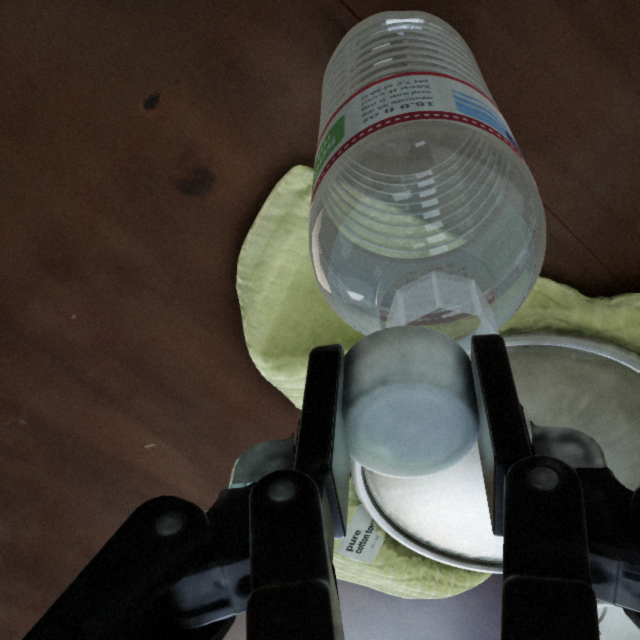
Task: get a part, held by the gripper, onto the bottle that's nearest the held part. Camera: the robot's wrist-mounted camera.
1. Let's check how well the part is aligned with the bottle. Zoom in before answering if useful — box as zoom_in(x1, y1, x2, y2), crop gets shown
zoom_in(290, 200, 620, 530)
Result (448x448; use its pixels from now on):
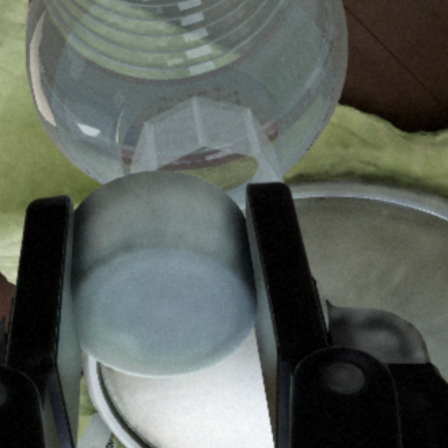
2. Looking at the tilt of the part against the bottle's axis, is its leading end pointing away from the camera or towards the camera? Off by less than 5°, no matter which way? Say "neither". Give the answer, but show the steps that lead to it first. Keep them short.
Leading end at (156, 243)
10 mm back along its center line: (158, 284)
If it were straight, that would be at (160, 283)
The difference has a component of 0.7 px away from the camera
At about 4.86 px/mm, that's 0.7 / 4.86 = 0.1 mm
Its back end leans asin(0.1 / 10) = 1° that way, so its leading end points towards the camera
Answer: neither
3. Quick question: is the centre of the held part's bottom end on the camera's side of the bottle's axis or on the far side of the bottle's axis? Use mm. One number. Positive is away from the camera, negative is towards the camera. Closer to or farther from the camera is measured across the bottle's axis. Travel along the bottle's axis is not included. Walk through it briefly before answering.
Leading end at (156, 243), bottle at (209, 201)
Gap along the axis ≈ 3.3 mm
Pushed straight on, it lands at (155, 230)
Its miss has a component of 22.1 px away from the camera
Scale that way ≈ 4.81 px/mm
Offset = 22.1 / 4.81 = 4.6 mm
Answer: 4.6
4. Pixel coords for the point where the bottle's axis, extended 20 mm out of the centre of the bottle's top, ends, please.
(224, 283)
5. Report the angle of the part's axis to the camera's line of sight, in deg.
40°
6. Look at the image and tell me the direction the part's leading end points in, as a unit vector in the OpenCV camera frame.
[0.06, -0.58, 0.81]
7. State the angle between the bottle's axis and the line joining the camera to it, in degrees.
37°
